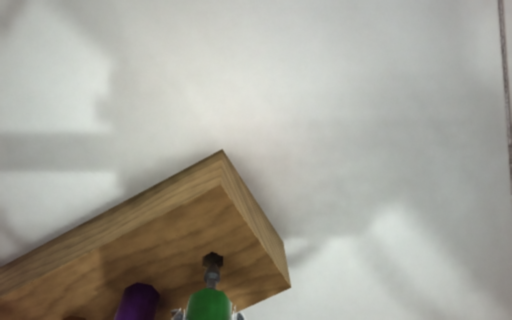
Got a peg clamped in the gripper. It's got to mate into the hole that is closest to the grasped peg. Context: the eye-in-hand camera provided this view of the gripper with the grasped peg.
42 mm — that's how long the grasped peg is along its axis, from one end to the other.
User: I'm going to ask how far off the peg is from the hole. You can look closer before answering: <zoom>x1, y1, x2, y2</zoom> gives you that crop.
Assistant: <zoom>170, 210, 280, 320</zoom>
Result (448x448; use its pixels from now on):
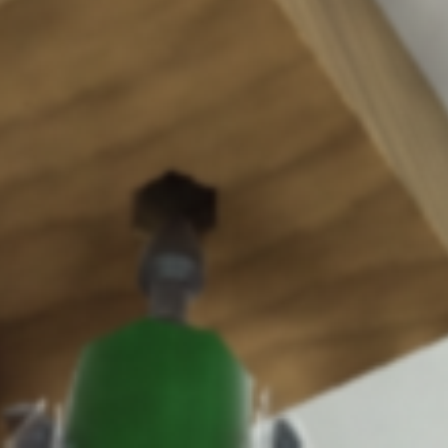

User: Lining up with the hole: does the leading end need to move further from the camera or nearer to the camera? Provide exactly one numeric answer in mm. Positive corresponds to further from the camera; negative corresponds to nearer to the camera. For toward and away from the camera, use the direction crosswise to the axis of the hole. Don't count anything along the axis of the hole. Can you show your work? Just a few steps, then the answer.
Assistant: Leading end at (176,222), hole at (174,210)
Gap along the axis ≈ 4.1 mm
Pushed straight in, it lands at (179,186)
Its miss has a component of 24.4 px nearer to the camera
Scale that way ≈ 10.75 px/mm
Offset = 24.4 / 10.75 = 2.3 mm
Answer: 2.3

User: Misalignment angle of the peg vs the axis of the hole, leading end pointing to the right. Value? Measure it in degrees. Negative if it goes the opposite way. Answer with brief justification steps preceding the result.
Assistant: Leading end at (176,222)
10 mm back along its center line: (167,319)
If it were straight, that would be at (170,320)
The difference has a component of 3.7 px to the left
At about 15.02 px/mm, that's 3.7 / 15.02 = 0.2 mm
Its back end leans asin(0.2 / 10) = 1° that way, so its leading end points to the right
Answer: 1

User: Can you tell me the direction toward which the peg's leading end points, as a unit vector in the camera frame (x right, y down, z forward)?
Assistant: [-0.03, -0.43, 0.90]

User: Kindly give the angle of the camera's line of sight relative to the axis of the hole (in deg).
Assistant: 39

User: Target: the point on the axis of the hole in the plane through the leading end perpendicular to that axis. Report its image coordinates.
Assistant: (171,247)
